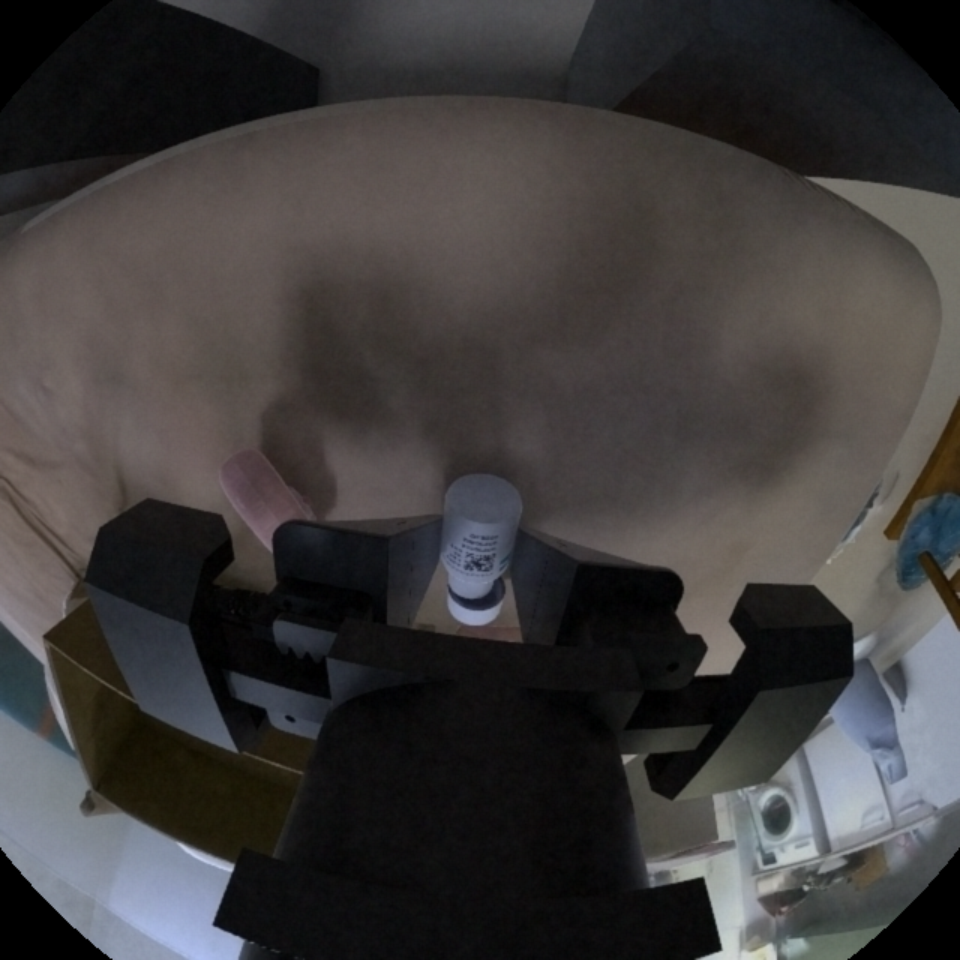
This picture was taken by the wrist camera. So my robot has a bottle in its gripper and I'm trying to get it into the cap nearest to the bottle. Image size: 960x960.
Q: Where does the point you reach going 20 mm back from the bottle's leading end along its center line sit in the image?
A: [475, 549]

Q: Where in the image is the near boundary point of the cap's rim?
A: [474, 607]

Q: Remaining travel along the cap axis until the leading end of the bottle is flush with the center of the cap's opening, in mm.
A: 1.0 mm

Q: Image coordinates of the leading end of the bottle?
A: [470, 580]

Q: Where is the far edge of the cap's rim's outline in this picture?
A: [479, 568]

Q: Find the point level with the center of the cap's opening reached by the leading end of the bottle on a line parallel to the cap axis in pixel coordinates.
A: [470, 581]

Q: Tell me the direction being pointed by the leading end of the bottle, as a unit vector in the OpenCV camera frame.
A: [-0.12, 0.77, 0.63]

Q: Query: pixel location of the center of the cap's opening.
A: [476, 586]

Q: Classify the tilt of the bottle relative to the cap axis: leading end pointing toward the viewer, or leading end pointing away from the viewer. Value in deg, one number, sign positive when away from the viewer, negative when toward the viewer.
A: 1
